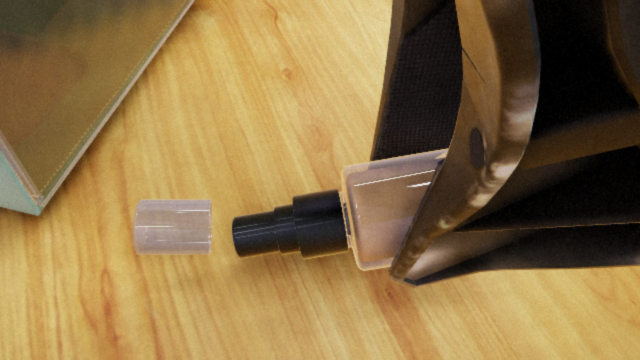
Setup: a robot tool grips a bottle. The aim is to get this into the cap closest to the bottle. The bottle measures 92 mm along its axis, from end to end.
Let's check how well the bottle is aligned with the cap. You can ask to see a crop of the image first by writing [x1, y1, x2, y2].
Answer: [130, 90, 400, 360]
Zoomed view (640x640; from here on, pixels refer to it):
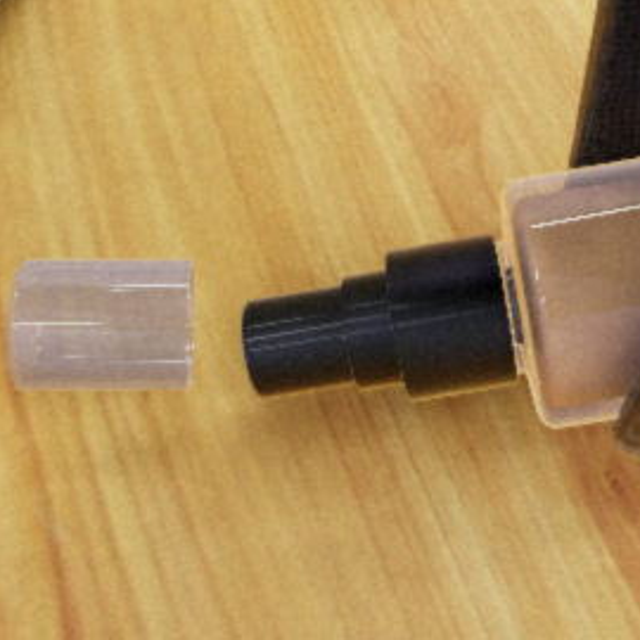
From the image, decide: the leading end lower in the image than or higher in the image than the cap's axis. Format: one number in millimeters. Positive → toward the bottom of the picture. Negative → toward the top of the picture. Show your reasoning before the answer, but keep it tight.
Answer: Leading end at [253, 350], cap at [191, 324]
Gap along the axis ≈ 9.1 mm
Pushed straight in, it lands at [189, 350]
Its miss has a component of 26.1 px toward the bottom of the picture
Scale that way ≈ 6.82 px/mm
Offset = 26.1 / 6.82 = 3.8 mm
Final answer: 3.8
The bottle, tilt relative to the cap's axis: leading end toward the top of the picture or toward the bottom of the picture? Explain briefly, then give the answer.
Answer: Leading end at [253, 350]
50 mm back along its center line: [588, 293]
If it were straight, that would be at [577, 347]
The difference has a component of 53.3 px toward the top of the picture
At about 6.61 px/mm, that's 53.3 / 6.61 = 8.1 mm
Its rear end leans asin(8.1 / 50) = 9° that way, so its leading end points toward the bottom of the picture
Final answer: Down
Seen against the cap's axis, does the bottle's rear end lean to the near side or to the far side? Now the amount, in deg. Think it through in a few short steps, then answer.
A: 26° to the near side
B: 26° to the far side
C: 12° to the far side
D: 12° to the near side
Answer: If it were straight, the bottle would be seen about 90° from end-on
It's seen about 78° from end-on
Its rear end leans 90 - 78 = 12° to the near side, so its leading end points to the far side
Final answer: D
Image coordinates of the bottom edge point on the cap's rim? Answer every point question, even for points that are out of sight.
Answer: [189, 384]
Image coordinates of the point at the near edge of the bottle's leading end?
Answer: [241, 352]
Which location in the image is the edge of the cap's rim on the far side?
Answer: [194, 325]
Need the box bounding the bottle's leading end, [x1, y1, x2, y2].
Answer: [239, 300, 265, 400]
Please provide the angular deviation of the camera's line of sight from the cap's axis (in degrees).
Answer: 87°
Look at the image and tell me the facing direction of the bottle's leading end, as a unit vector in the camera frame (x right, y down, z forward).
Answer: [-0.99, 0.17, 0.00]
